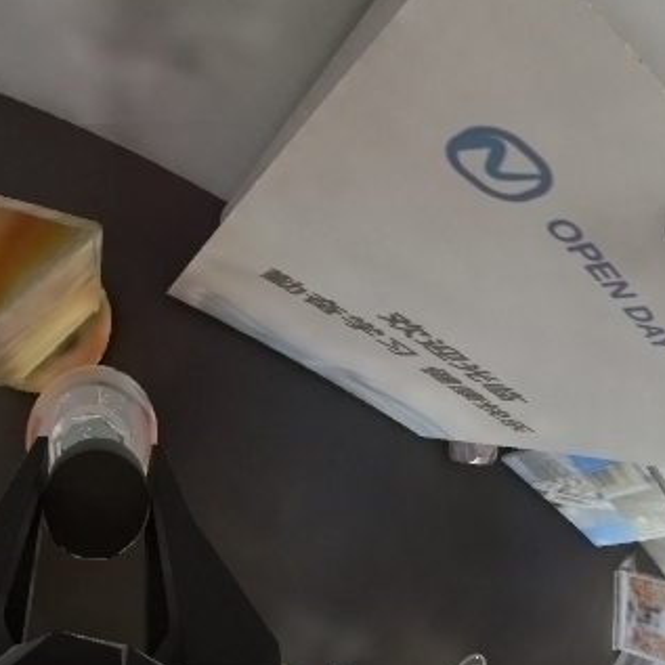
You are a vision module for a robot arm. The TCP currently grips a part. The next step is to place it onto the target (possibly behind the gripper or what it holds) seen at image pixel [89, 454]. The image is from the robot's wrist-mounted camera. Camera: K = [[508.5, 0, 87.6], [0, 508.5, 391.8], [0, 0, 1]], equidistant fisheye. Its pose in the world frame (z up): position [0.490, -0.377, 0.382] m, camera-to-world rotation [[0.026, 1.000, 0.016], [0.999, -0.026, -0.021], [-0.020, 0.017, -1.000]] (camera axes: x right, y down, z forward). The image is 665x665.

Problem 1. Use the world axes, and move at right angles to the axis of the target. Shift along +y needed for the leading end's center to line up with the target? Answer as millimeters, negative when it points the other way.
-2.5
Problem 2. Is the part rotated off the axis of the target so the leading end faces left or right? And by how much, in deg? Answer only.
Right, 0.4 degrees
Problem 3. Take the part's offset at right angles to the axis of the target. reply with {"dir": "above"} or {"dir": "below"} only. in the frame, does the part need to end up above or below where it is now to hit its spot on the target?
{"dir": "above"}
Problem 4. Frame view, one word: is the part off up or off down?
down
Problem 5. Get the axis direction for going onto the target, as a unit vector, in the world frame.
[0.00, 0.00, -1.00]
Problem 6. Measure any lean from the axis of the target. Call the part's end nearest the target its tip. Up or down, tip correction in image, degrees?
Down 5.2°
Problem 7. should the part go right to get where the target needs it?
no
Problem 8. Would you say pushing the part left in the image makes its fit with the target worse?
No
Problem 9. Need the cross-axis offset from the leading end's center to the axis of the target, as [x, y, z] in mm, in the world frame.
[-7.0, -2.5, 0.0]
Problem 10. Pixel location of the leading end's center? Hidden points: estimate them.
(96, 491)
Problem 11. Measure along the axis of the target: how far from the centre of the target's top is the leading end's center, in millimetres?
Unclear from nearly end-on: roughly 23 to 42 mm. A look from the side would help.
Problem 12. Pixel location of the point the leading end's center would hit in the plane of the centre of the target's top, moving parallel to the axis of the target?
(96, 473)
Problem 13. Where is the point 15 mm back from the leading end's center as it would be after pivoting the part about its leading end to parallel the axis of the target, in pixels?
(96, 502)
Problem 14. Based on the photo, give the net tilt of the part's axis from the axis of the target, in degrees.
5.2 degrees
